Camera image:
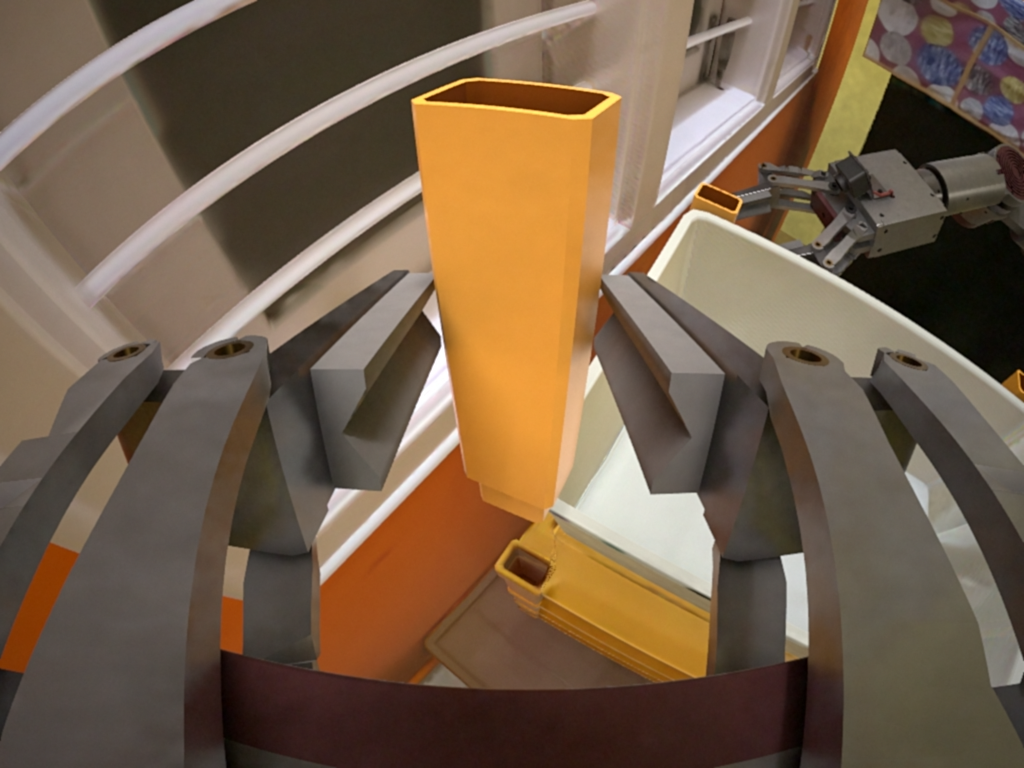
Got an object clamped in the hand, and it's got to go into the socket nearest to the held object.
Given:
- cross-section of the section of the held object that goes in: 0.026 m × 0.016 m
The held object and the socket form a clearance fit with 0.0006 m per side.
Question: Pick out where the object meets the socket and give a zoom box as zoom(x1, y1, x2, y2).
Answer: zoom(230, 310, 630, 710)
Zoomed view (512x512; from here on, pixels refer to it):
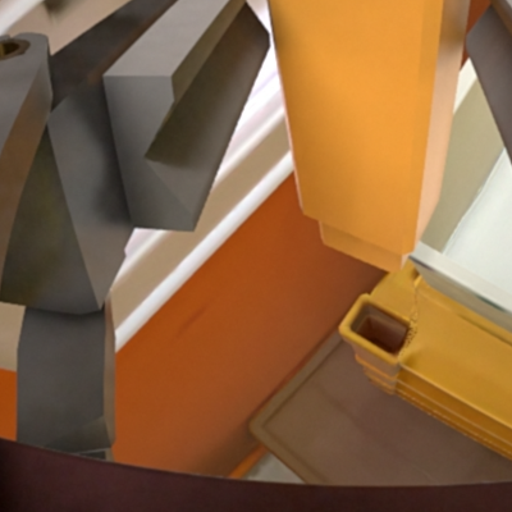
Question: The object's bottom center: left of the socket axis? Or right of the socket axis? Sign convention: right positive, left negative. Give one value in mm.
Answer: -0.2
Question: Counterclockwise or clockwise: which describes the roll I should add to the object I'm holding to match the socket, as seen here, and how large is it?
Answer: Clockwise, 7°.
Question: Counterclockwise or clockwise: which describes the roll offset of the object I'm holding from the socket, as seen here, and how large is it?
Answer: Counterclockwise, 7°.
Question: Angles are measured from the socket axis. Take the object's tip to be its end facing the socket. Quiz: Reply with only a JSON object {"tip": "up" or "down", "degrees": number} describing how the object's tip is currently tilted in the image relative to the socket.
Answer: {"tip": "down", "degrees": 12}
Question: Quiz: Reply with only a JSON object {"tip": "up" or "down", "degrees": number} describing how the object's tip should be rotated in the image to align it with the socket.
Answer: {"tip": "up", "degrees": 12}
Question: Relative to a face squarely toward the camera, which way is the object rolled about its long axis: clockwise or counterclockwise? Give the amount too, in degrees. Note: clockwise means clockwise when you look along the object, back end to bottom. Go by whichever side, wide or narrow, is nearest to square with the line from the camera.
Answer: 25° clockwise
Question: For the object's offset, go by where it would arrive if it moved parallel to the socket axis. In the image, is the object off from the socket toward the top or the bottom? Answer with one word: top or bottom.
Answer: top
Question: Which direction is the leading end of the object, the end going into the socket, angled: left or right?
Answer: left
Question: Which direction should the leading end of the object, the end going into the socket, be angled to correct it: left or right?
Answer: right
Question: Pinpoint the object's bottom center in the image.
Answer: (369, 237)
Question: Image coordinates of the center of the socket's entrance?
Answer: (378, 329)
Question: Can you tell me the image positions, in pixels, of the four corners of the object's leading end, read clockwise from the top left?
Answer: (342, 200), (420, 232), (398, 275), (318, 241)
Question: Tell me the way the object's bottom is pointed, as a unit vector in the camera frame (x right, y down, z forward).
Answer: [0.01, 0.67, 0.75]
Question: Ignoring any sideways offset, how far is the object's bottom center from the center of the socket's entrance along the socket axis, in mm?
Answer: Can't tell exactly from nearly end-on: probably 129 to 163 mm. A side view would help.
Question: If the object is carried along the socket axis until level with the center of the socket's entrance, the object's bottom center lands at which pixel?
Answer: (377, 315)
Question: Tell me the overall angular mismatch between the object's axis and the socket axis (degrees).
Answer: 12
